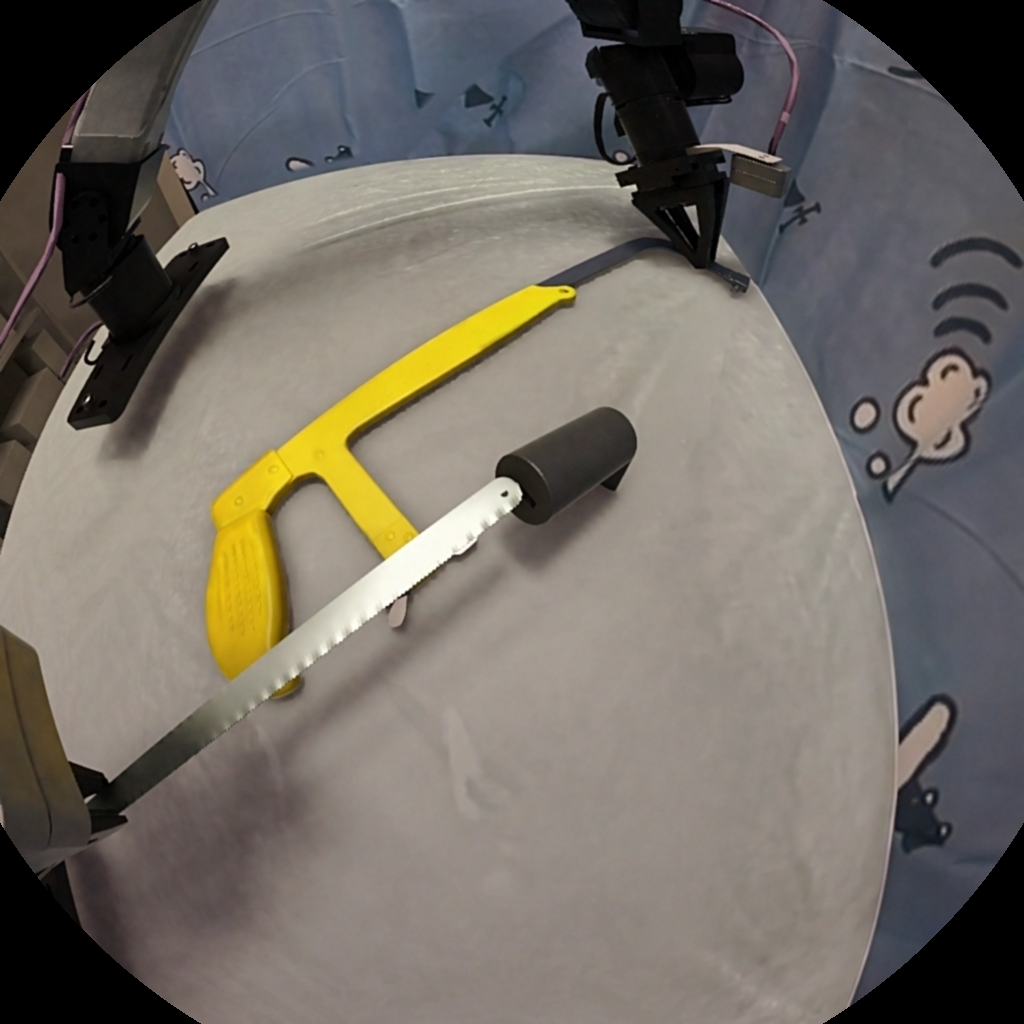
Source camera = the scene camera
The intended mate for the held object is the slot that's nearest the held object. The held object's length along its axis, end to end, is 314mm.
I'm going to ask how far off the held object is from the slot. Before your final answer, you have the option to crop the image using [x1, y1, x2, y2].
[440, 390, 580, 530]
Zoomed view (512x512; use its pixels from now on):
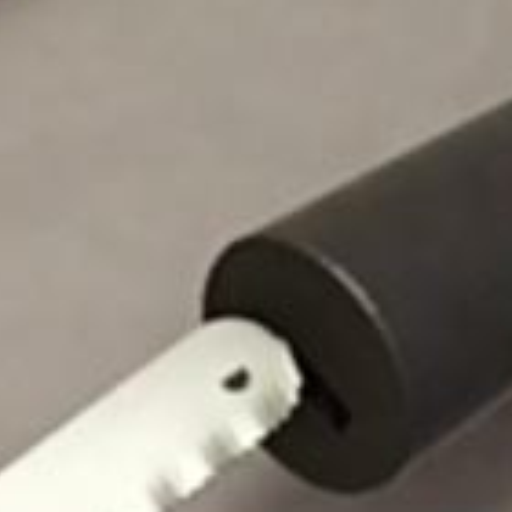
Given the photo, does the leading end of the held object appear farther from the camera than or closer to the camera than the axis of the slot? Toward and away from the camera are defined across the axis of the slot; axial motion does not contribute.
closer
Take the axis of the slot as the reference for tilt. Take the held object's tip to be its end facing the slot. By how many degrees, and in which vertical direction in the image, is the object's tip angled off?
5° up
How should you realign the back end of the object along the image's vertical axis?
Tilt it up
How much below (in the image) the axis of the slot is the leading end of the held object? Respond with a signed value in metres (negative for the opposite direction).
-0.003
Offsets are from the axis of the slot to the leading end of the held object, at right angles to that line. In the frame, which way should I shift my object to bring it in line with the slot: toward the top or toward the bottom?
bottom
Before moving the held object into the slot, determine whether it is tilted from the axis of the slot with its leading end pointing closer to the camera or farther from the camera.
closer
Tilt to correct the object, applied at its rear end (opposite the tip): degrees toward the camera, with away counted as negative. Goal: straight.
14°
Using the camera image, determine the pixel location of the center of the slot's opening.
[299, 369]
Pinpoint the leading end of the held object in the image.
[284, 343]
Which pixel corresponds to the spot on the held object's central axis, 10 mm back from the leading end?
[200, 406]
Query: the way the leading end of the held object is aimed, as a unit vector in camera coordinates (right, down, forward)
[0.75, -0.58, 0.33]
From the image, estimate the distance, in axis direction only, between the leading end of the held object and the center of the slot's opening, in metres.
0.005
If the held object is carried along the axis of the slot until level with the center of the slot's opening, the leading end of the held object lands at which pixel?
[324, 319]
